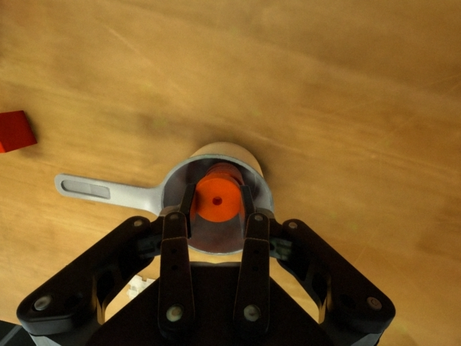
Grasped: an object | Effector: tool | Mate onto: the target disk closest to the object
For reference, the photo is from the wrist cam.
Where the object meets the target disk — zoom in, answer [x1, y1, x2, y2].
[160, 130, 270, 240]
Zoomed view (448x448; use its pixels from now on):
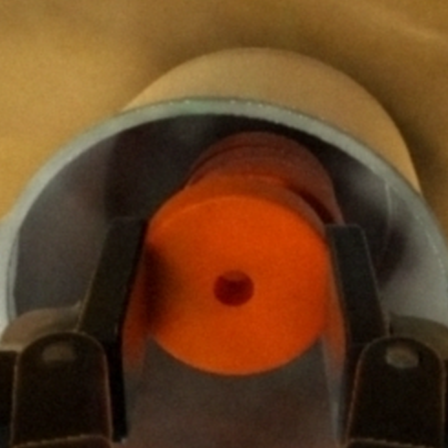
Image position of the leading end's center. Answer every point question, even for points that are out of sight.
(236, 264)
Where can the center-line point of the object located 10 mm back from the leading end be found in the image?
(235, 290)
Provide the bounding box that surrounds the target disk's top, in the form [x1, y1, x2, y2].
[168, 174, 344, 332]
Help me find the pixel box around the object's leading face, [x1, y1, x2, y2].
[140, 174, 332, 346]
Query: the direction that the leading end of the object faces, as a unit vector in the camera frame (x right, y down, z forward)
[-0.03, -0.37, 0.93]
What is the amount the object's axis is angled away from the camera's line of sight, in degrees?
27.6°
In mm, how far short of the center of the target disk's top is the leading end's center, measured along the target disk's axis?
15.0 mm
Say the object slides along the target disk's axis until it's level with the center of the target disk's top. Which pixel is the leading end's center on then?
(246, 230)
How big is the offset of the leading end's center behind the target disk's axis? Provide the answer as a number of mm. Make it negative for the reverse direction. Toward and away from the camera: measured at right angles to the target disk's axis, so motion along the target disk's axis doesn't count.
-5.5
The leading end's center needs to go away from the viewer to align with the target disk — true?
Yes
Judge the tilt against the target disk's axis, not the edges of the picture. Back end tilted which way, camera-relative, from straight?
Toward the camera.
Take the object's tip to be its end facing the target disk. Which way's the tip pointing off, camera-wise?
Away from the camera.
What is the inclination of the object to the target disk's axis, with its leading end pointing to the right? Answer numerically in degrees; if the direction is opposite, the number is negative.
-6.4
